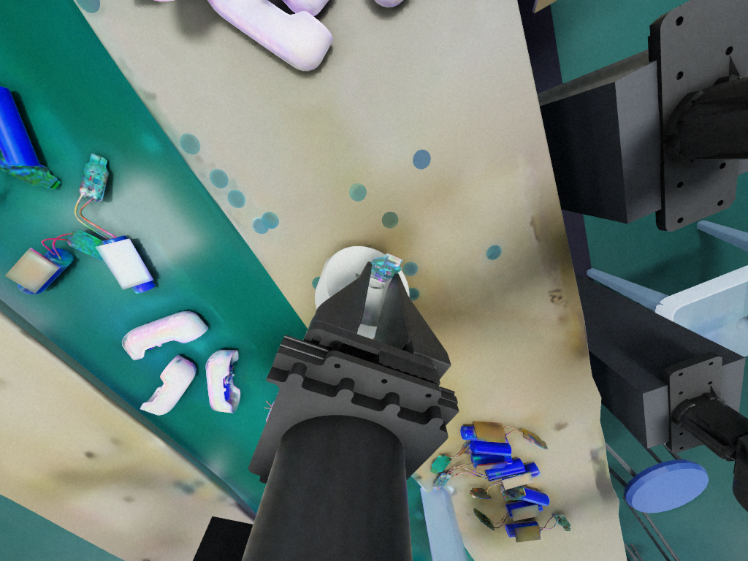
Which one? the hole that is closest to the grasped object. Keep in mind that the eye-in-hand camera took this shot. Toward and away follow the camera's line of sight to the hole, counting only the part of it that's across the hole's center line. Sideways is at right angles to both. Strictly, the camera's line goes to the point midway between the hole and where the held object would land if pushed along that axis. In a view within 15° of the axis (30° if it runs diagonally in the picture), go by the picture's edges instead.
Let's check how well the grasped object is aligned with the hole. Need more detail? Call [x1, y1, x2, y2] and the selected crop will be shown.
[310, 220, 410, 320]
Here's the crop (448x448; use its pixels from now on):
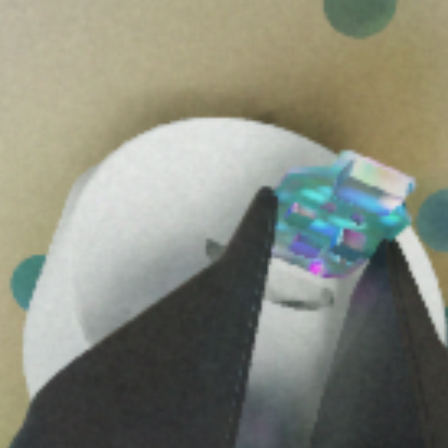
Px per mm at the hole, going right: 5.6
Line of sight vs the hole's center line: 38 degrees
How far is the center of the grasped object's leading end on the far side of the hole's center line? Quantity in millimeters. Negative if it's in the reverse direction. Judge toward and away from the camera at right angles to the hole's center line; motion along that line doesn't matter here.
0
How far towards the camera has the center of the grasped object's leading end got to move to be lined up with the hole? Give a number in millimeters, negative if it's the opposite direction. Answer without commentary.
0
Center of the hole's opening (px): [268, 282]
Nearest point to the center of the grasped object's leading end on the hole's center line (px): [284, 262]
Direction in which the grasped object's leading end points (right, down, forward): [-0.34, 0.32, 0.88]
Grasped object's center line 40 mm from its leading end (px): [380, 169]
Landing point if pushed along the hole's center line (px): [270, 281]
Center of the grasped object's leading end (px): [286, 262]
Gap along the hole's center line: 7 mm
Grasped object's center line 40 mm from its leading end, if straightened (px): [393, 127]
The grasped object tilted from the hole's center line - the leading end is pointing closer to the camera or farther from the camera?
Farther
